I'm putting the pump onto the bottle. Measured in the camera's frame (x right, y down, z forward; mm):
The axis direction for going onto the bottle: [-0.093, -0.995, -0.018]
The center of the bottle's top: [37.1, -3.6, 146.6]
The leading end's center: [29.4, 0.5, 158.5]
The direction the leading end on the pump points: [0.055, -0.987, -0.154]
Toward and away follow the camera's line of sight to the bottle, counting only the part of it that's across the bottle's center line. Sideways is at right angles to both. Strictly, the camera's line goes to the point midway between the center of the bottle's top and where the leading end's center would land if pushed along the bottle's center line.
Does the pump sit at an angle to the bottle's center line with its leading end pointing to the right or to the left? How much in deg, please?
right, 10°
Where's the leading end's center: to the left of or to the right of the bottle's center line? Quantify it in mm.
left, 10.4 mm
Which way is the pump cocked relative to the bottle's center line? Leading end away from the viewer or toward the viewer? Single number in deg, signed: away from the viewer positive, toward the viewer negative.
-6
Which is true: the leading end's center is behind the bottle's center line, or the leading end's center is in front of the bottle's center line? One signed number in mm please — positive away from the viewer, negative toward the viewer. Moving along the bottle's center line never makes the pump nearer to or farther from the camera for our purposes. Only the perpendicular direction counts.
9.8
